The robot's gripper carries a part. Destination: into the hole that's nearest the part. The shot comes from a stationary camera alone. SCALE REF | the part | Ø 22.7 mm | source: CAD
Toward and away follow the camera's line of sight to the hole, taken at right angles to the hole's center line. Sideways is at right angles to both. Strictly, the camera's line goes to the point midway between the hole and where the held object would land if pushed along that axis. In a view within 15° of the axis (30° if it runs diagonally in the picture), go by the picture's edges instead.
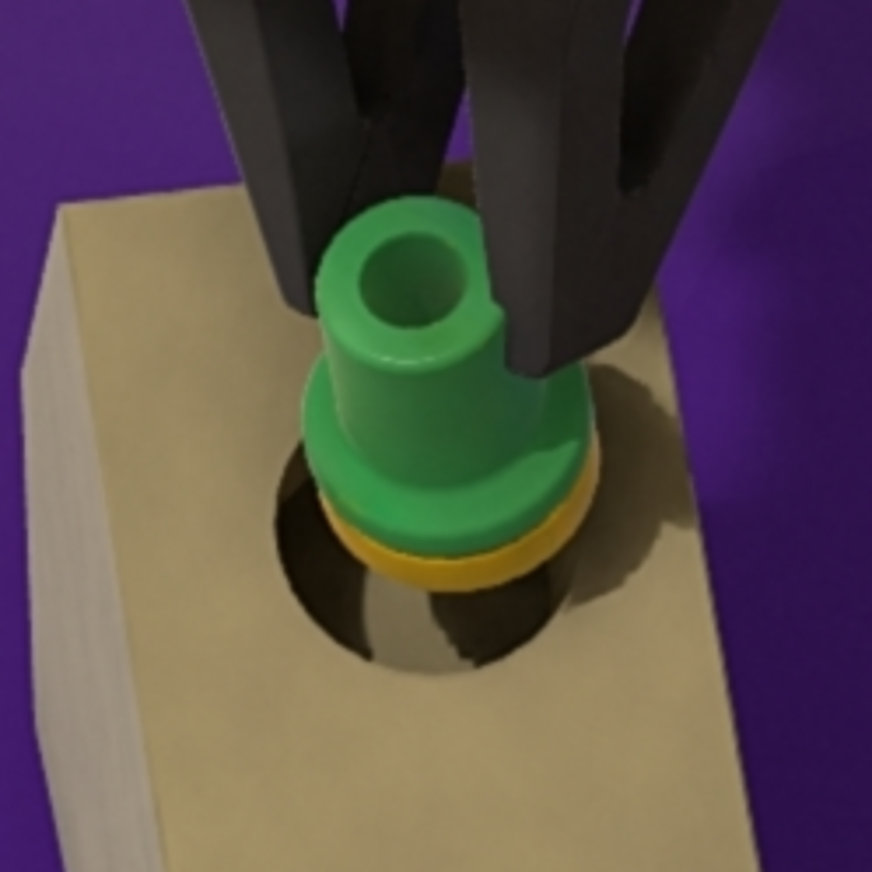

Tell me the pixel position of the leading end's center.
[459, 467]
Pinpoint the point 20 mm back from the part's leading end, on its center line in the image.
[430, 348]
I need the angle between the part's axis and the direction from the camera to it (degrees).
28
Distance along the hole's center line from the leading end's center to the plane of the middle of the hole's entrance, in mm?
4.6 mm
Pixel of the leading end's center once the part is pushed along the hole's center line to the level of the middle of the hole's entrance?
[452, 484]
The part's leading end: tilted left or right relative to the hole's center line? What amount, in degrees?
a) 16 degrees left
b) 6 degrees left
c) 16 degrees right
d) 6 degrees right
c
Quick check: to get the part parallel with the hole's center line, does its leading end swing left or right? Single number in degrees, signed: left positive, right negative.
+16
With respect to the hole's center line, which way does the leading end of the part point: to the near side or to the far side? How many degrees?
5 degrees to the near side
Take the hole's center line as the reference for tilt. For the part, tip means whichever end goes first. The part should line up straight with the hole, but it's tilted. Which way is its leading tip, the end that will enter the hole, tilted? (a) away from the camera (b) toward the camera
b
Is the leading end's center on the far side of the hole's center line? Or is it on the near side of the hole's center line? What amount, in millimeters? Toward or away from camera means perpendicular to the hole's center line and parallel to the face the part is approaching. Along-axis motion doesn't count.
4.0 mm to the far side
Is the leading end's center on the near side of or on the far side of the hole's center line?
Far side
